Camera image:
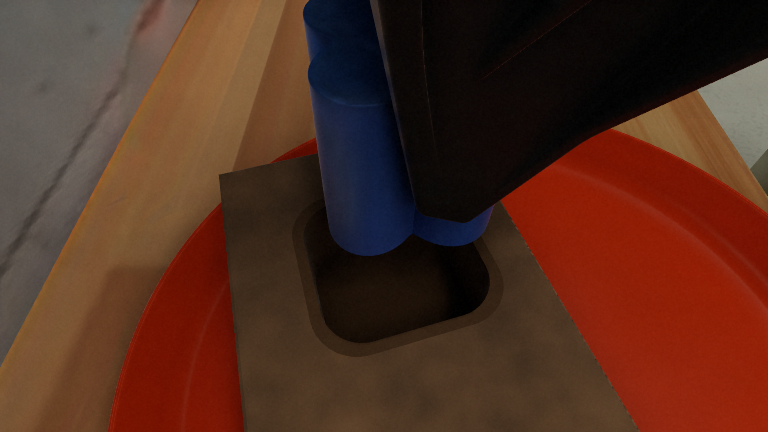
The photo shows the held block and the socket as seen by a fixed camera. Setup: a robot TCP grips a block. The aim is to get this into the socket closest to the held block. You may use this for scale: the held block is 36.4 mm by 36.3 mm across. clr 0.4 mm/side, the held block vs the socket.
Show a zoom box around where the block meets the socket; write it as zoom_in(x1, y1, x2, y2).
zoom_in(210, 52, 590, 432)
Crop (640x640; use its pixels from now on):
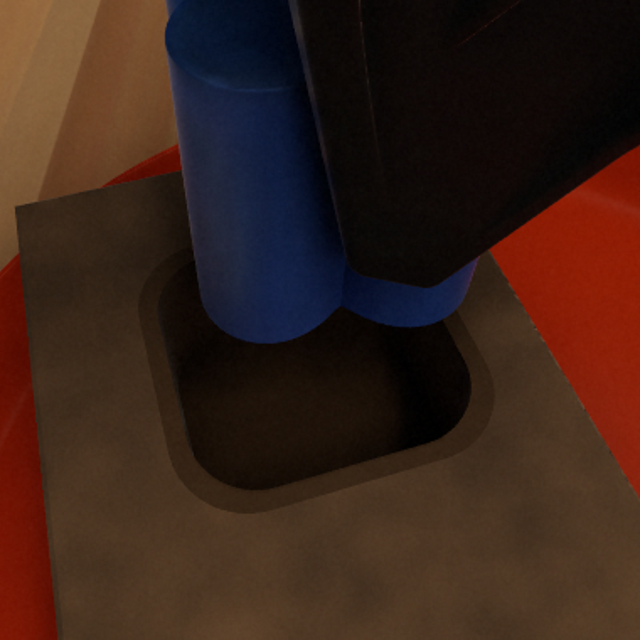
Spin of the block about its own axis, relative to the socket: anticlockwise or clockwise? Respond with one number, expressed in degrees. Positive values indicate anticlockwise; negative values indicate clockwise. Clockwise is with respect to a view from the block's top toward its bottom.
-8.6
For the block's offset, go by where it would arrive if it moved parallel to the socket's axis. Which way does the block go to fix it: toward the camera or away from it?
Toward the camera, 15.2 mm.
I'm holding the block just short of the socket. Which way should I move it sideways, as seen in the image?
Left.
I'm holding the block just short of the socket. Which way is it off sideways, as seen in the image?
Right.
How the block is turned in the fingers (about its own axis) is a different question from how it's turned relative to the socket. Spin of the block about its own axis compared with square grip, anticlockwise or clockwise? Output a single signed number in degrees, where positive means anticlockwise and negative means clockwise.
-5.6
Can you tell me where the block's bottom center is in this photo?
(323, 228)
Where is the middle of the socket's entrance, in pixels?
(307, 340)
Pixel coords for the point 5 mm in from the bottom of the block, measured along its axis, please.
(325, 204)
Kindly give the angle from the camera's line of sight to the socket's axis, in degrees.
33.3 deg
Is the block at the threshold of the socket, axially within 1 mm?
no
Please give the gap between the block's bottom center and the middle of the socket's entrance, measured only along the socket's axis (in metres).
0.0054 m
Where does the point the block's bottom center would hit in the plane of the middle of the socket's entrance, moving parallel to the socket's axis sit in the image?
(323, 253)
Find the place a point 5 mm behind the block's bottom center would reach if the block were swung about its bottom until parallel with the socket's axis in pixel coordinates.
(324, 204)
